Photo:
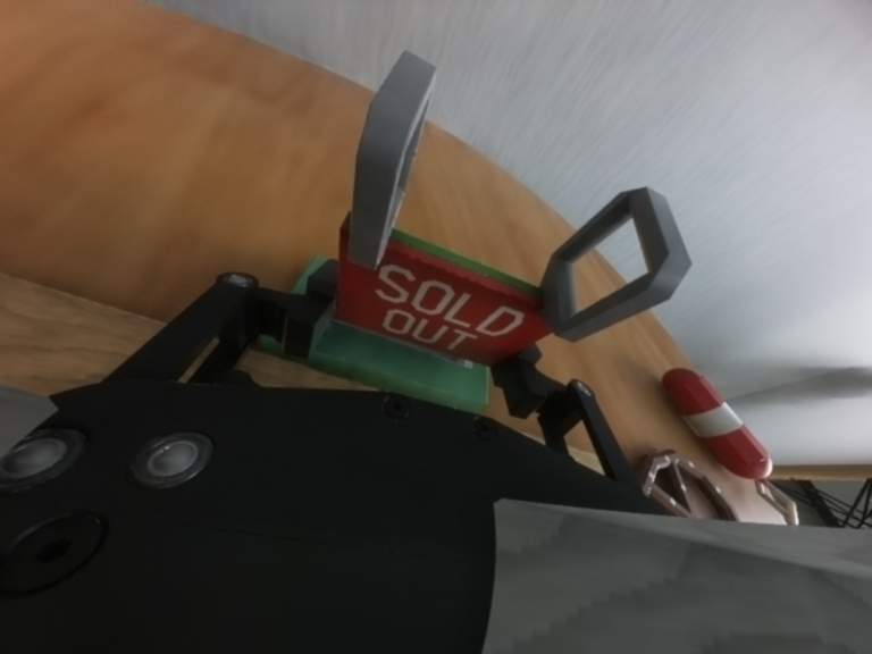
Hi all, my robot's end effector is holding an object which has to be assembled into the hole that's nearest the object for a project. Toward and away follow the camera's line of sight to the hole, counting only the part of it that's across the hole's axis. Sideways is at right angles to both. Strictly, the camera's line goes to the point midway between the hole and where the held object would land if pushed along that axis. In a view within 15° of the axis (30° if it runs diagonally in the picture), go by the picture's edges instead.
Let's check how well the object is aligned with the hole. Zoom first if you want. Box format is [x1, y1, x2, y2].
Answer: [220, 20, 680, 480]
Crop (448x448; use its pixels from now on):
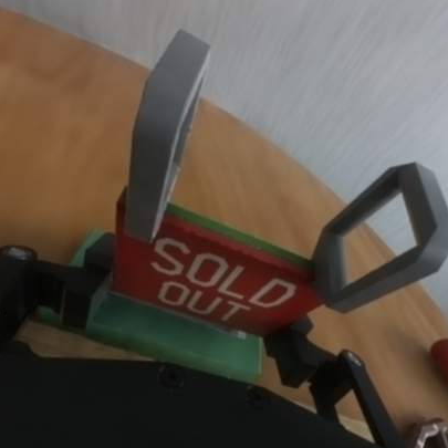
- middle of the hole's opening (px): [173, 306]
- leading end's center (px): [194, 309]
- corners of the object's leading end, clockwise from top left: [119, 277], [263, 324], [262, 338], [113, 291]
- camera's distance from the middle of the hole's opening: 10.3 cm
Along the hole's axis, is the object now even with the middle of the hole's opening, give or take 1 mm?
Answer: no
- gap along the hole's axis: 8 mm
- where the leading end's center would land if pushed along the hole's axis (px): [187, 319]
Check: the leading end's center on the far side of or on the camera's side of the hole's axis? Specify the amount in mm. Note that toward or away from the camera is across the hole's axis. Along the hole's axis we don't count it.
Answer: camera's side, 2 mm
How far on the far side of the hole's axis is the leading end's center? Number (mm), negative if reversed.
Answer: -2
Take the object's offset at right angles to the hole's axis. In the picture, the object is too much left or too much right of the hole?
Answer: Too much right
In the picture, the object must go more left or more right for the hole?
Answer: More left
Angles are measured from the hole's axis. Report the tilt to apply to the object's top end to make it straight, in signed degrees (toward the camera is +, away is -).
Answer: -9°
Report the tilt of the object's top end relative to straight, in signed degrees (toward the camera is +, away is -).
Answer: +9°
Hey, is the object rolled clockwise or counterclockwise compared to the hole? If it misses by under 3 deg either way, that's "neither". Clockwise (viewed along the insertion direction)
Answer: neither
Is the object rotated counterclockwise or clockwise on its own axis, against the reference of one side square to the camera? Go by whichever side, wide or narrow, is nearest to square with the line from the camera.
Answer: counterclockwise
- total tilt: 9 deg
